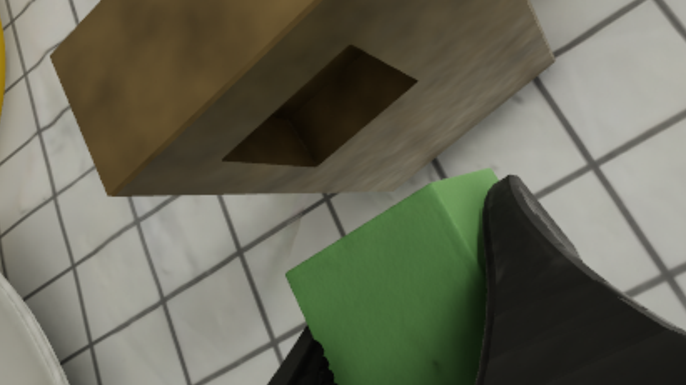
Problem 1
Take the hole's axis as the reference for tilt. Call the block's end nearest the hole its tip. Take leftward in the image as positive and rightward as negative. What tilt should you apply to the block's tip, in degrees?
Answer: 5°
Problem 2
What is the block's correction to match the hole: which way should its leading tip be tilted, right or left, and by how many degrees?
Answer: Left, 5 degrees
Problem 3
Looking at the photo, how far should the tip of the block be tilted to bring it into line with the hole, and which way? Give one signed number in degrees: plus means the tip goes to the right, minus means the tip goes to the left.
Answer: -5°
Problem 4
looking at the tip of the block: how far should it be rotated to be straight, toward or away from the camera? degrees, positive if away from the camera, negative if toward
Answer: +6°
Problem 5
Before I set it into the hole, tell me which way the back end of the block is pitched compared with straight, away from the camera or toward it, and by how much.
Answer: Away from the camera by 6°
